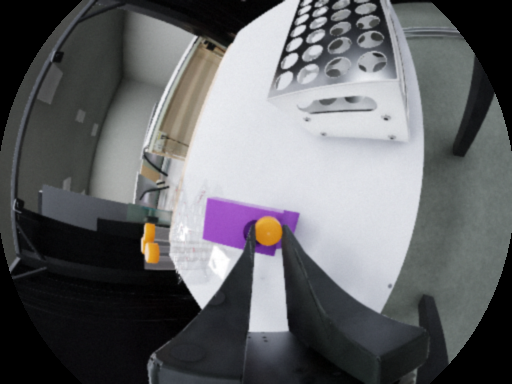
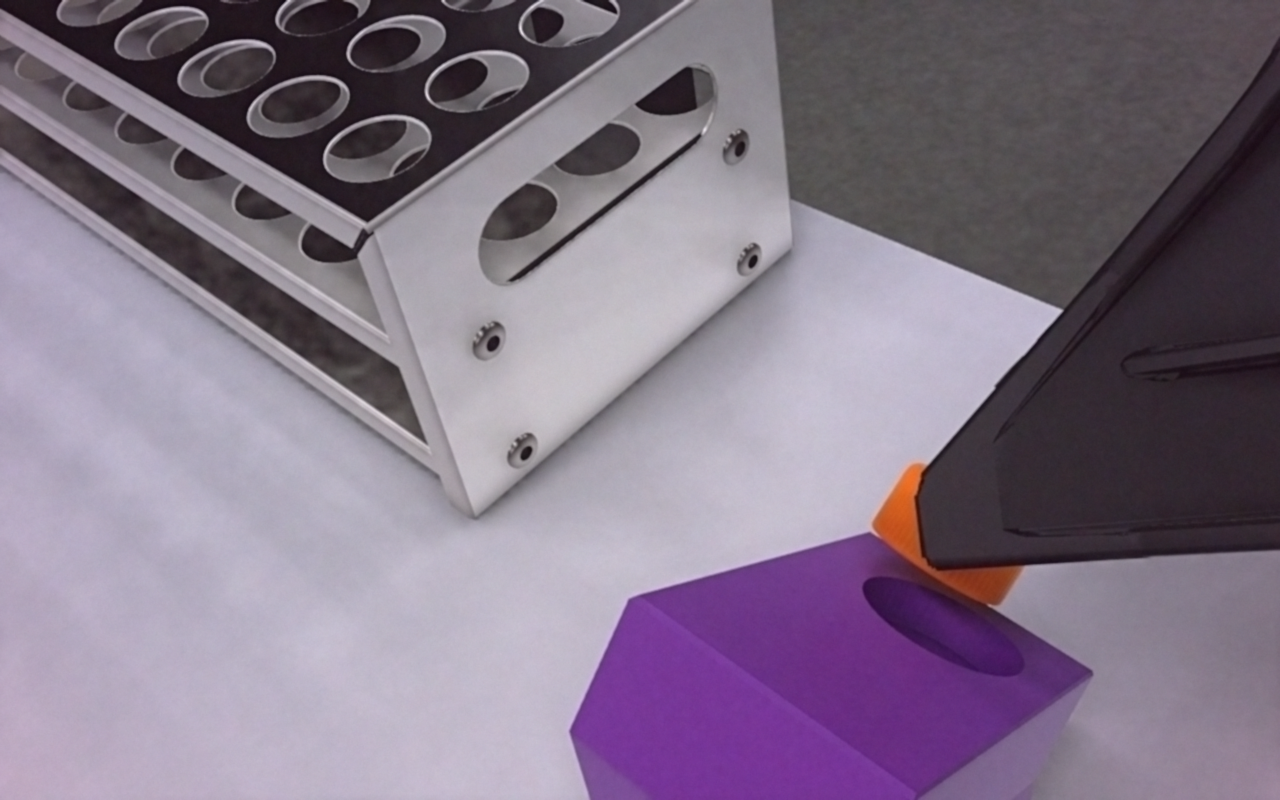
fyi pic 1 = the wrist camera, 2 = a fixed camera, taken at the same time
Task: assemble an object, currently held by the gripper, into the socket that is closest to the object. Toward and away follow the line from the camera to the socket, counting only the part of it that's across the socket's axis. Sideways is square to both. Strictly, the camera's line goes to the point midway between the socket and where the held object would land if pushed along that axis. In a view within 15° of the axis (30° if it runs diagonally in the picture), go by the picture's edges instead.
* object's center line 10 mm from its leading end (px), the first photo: x=268, y=233
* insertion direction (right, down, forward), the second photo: [-0.38, 0.88, 0.28]
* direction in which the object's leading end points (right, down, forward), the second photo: [-0.50, 0.85, 0.16]
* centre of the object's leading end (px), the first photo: x=267, y=228
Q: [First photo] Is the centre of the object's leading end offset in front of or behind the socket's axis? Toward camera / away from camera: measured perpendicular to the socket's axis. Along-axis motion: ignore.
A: in front
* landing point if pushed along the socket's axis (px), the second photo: x=922, y=588
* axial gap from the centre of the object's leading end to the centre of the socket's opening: 4.1 mm
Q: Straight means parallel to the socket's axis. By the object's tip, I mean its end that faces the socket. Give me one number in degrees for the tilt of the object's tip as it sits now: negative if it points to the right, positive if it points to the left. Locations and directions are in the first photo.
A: +10°
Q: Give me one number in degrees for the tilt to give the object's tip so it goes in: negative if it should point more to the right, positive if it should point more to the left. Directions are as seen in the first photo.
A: -10°
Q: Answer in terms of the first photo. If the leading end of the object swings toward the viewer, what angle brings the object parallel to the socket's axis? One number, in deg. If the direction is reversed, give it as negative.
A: 0
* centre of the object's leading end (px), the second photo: x=935, y=564
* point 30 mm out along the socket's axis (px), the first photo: x=250, y=245
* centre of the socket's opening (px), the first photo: x=257, y=233
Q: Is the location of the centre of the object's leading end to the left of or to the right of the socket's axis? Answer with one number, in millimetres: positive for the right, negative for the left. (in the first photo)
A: +6.0
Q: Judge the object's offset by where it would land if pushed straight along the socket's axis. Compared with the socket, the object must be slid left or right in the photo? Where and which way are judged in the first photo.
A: Left
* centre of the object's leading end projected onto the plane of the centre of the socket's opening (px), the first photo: x=268, y=227
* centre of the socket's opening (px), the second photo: x=943, y=624
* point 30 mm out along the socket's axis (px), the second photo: x=1045, y=430
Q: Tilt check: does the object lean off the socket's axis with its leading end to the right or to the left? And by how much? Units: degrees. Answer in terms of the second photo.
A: left, 5°
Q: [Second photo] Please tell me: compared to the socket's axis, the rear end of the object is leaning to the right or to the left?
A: right
